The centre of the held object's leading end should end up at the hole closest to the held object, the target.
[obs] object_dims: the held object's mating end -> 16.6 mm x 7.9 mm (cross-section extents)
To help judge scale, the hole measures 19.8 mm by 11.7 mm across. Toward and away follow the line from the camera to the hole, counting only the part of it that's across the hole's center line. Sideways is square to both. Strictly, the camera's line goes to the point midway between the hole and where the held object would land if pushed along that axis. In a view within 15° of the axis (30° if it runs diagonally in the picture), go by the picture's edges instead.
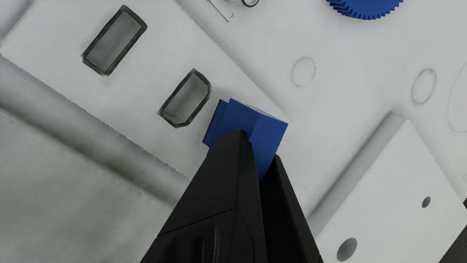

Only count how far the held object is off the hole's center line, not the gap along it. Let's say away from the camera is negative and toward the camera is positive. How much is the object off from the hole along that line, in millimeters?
-2.4 mm
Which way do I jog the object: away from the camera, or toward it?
toward
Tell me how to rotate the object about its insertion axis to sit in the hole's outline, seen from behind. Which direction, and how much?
Clockwise, 18 degrees
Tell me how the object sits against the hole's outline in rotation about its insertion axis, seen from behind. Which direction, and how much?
Counterclockwise, 18 degrees
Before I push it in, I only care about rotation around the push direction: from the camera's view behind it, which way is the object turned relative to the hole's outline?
Counterclockwise
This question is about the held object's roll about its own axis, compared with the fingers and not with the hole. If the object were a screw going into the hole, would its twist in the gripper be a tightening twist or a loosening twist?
It would be a loosening twist of 14 degrees.
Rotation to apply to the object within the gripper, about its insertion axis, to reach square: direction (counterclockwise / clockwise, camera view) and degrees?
clockwise, 14°
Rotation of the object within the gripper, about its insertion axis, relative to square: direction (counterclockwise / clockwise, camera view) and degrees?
counterclockwise, 14°
